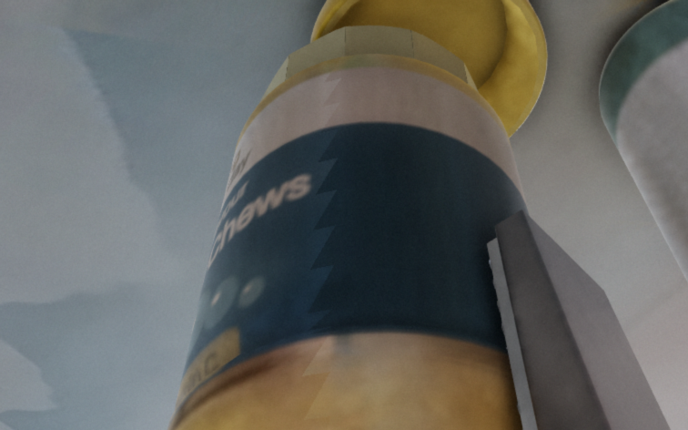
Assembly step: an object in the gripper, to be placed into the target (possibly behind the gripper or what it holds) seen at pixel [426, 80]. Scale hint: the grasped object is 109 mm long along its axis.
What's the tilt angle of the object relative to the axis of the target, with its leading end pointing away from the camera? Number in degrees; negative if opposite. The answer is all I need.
1
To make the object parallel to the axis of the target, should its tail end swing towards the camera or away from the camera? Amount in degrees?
away, 1°
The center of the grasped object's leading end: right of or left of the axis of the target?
left
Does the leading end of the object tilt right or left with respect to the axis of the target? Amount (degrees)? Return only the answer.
right, 3°
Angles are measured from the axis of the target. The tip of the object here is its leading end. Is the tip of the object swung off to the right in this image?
Yes.
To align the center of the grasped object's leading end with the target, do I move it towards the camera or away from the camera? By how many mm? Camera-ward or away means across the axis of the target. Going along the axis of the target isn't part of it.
towards, 1 mm
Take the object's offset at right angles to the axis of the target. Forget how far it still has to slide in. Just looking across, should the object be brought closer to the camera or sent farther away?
closer
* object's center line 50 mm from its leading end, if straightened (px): (388, 274)
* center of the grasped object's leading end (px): (371, 125)
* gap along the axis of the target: 13 mm
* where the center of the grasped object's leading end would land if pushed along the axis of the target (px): (367, 96)
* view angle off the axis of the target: 32°
